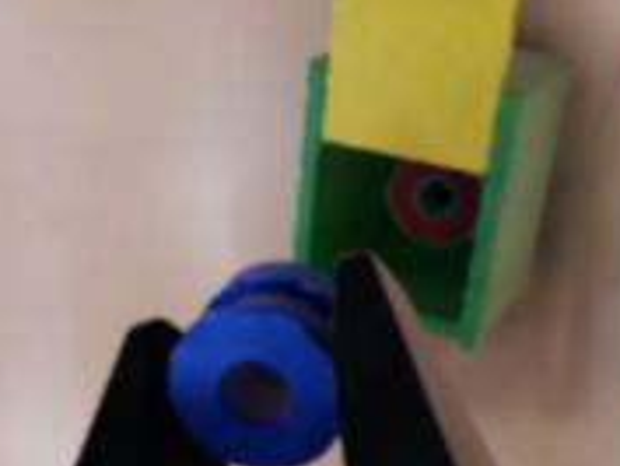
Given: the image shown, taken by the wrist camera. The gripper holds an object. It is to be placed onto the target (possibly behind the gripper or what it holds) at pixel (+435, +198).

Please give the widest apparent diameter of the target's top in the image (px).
108 px

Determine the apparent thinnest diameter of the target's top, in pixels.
99 px

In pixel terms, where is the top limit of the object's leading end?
(289,260)

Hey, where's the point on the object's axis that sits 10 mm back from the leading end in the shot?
(265,377)

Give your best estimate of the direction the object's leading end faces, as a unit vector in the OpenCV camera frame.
[0.27, -0.45, 0.85]

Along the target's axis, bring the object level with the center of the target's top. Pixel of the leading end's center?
(468,182)

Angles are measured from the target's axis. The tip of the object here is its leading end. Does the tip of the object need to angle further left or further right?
Further right

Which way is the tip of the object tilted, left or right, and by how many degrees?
Left, 11 degrees

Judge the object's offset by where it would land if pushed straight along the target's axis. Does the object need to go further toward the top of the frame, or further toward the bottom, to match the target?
Further toward the bottom

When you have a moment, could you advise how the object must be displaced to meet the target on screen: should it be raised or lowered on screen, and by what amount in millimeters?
Lowered, 4 mm

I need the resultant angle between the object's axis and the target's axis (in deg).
11°
